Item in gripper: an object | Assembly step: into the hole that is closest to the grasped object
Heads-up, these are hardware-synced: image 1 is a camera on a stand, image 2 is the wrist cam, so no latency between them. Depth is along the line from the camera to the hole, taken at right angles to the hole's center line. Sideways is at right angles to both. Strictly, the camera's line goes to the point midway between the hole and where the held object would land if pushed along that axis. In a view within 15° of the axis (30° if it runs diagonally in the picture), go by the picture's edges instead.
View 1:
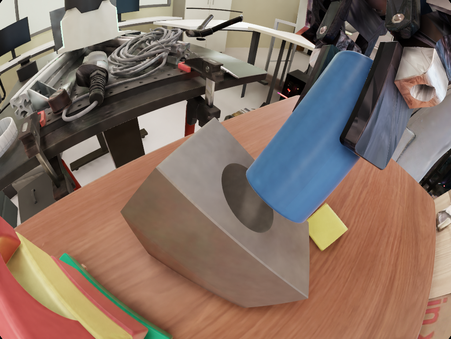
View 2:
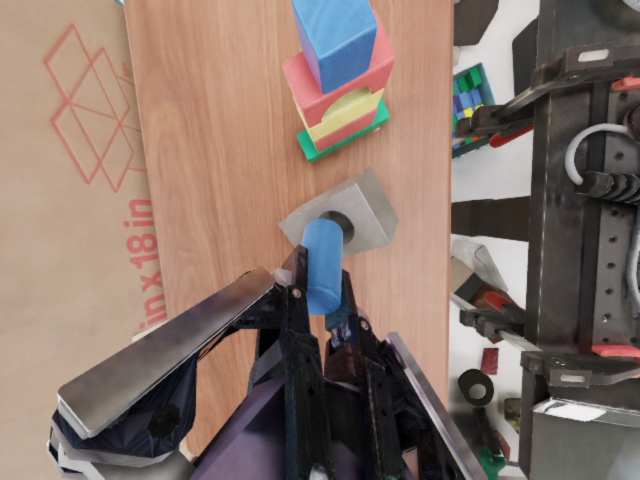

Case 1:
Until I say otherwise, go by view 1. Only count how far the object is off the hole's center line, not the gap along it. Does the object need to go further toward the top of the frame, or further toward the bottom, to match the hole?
Further toward the top

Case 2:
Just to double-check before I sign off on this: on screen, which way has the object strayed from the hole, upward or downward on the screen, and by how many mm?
Downward, 5 mm

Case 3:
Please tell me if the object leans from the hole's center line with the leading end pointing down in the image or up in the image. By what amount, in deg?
19° down

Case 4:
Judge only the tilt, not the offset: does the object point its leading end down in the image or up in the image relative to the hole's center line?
Down

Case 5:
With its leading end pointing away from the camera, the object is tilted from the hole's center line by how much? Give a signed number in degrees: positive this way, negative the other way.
-9

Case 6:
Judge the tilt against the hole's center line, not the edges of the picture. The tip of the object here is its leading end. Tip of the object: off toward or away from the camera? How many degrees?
Toward, 9°
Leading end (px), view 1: [275, 196]
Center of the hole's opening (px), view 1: [250, 196]
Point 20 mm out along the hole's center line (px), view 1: [289, 173]
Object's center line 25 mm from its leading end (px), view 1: [317, 146]
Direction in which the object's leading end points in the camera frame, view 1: [-0.57, 0.76, 0.32]
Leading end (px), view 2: [323, 233]
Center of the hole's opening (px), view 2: [334, 228]
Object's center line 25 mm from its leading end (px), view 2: [320, 257]
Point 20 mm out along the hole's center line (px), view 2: [324, 242]
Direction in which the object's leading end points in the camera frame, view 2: [0.09, -0.67, 0.73]
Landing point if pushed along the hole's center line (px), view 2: [329, 226]
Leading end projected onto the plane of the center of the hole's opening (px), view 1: [254, 207]

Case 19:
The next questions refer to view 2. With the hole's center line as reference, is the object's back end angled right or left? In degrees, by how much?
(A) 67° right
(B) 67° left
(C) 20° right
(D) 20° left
C

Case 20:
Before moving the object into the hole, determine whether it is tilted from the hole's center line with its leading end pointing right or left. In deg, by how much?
20° left
